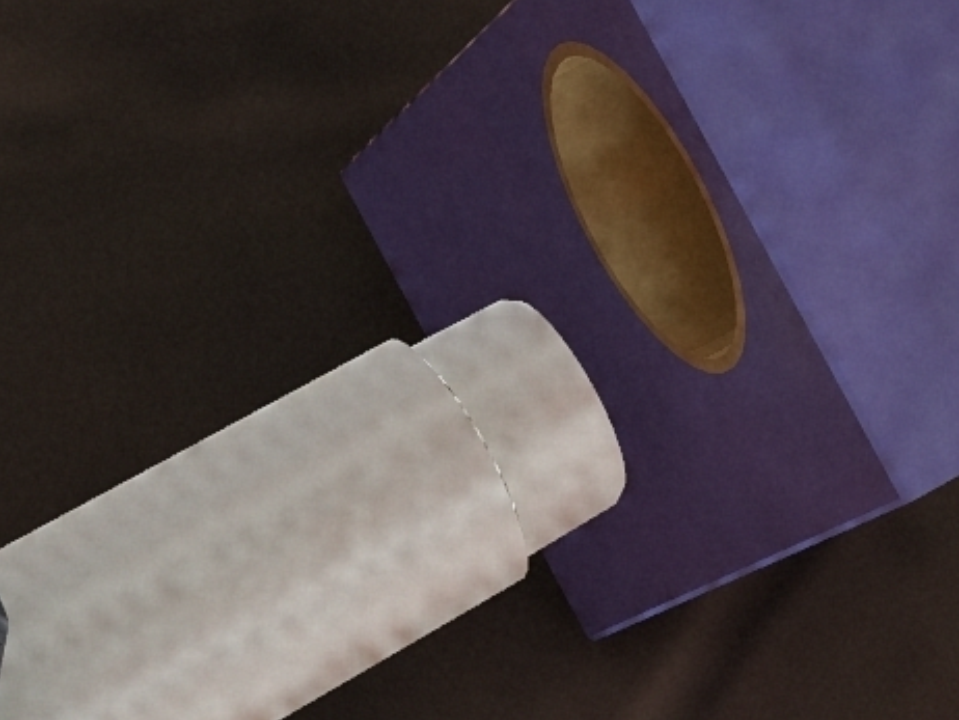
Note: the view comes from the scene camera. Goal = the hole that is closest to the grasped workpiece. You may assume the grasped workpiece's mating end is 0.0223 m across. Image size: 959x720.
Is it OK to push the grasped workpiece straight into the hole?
Not yet. Tilt the grasped workpiece's back end 3° closer to the camera, pivoting on its leading end. Move the grasped workpiece 10.9 mm up in the image and 6.0 mm farther from the camera. Then guide it straight in.
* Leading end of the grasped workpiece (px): (565, 397)
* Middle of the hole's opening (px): (641, 208)
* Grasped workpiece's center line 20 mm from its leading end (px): (355, 515)
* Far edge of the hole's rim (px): (592, 236)
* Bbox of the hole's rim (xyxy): [551, 57, 736, 358]
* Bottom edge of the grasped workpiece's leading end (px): (622, 500)
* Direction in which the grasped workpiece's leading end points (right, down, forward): [0.84, -0.46, 0.28]
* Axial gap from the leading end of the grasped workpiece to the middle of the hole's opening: 15.7 mm
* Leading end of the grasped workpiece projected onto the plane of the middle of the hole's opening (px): (725, 313)
